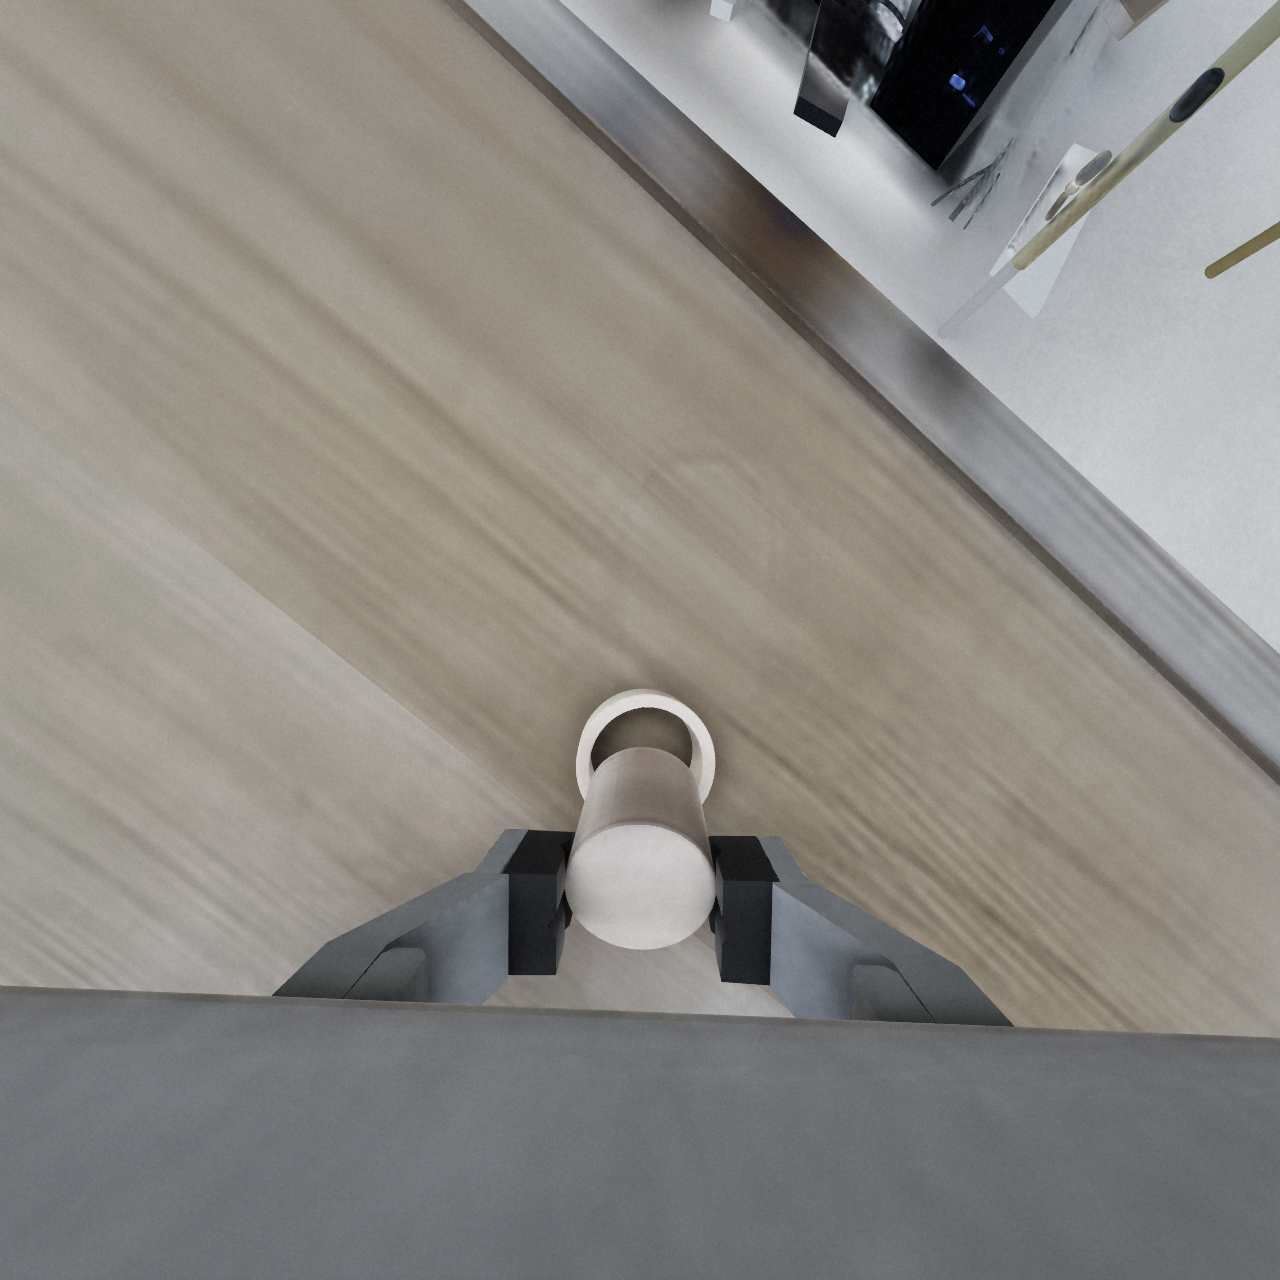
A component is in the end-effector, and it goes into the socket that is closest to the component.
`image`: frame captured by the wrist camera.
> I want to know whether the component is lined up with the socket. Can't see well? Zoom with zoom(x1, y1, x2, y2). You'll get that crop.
zoom(500, 600, 800, 900)
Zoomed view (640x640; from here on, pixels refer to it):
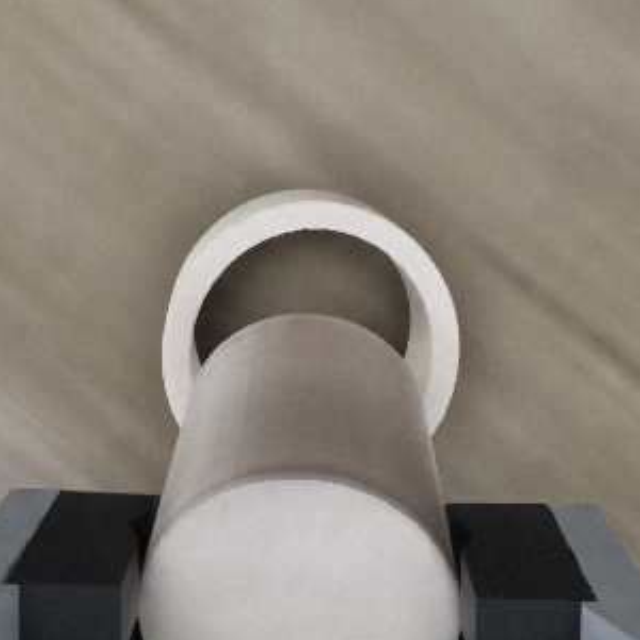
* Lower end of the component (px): [306, 418]
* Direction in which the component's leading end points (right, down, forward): [0.03, -0.22, 0.97]
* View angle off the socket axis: 18 degrees
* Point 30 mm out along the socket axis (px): [348, 449]
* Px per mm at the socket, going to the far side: 7.5
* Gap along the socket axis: 8 mm
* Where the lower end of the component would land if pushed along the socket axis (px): [300, 394]
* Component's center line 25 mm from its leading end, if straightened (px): [334, 523]
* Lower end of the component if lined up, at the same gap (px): [321, 373]

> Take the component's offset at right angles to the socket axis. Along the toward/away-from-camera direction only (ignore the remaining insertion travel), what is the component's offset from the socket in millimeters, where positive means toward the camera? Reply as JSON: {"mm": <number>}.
{"mm": -5}

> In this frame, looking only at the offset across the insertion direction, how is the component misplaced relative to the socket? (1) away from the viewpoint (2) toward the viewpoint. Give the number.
1

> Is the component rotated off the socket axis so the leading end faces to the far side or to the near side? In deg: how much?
Near side, 11 degrees

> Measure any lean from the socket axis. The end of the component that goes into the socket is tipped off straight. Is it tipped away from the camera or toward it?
toward

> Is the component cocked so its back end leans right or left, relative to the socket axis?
Left
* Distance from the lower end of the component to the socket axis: 6 mm
